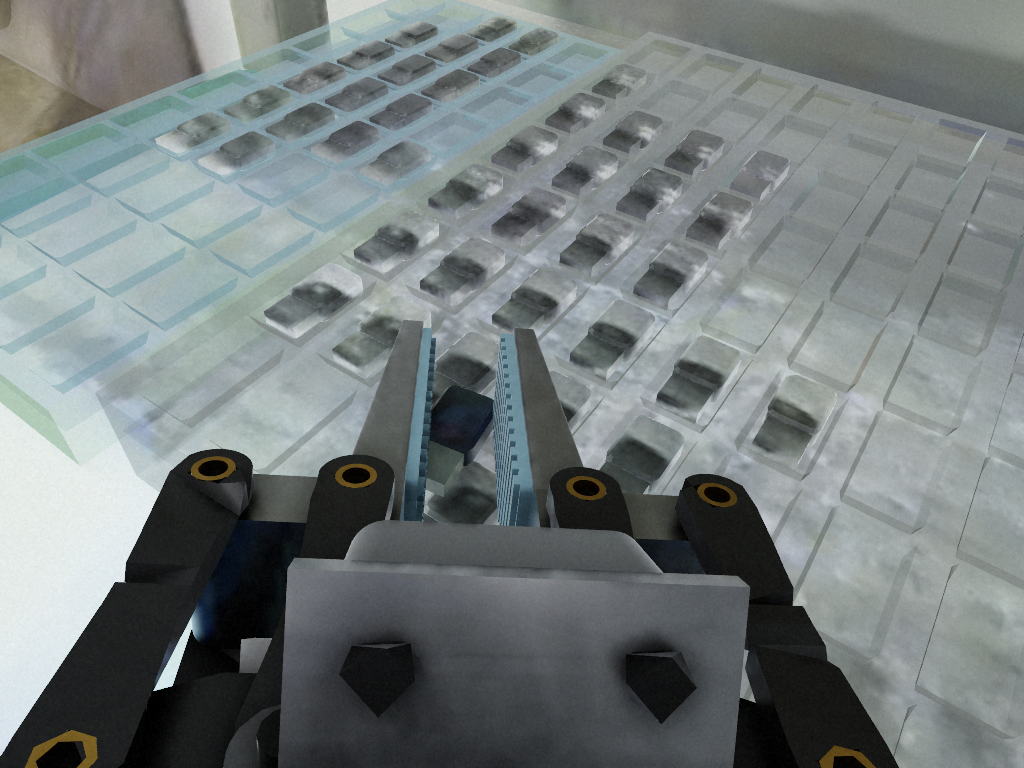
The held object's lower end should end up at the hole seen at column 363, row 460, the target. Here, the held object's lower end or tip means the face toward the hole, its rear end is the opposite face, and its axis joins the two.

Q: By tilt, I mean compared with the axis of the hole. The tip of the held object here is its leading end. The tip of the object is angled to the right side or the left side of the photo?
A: It is angled to the left side.
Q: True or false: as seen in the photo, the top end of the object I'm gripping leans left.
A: False
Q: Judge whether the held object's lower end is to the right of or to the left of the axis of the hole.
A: Right
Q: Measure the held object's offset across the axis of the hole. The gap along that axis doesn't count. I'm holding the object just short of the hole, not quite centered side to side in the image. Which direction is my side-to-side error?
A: Rightward.
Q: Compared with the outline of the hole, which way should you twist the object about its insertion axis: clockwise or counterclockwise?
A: Twist it clockwise.
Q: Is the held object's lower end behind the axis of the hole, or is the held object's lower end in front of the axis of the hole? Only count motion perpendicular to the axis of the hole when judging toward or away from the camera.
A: In front
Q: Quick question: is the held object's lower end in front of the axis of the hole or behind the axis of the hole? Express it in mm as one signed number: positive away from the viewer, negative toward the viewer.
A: -3.7
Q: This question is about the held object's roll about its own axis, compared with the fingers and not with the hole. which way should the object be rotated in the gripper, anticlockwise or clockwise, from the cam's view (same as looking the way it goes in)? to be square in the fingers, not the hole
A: anticlockwise
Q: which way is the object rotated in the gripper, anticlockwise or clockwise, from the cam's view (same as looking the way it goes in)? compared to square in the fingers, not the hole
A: clockwise
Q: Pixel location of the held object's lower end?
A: [448, 448]
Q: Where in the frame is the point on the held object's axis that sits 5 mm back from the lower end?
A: [449, 434]
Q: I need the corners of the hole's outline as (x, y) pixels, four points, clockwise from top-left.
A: [282, 487], [379, 401], [438, 434], [344, 528]
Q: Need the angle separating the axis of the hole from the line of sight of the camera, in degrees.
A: 40°
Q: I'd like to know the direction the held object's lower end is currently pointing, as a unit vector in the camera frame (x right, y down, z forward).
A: [-0.10, 0.71, 0.69]
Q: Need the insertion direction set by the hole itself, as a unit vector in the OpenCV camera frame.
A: [-0.04, 0.71, 0.71]
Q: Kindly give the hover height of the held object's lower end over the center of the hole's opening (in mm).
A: 5.5 mm
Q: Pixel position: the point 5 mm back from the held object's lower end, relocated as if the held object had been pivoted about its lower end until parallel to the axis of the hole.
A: [447, 434]
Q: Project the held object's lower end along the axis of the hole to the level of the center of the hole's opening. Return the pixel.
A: [448, 462]
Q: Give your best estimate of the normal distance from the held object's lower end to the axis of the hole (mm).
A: 20.9 mm
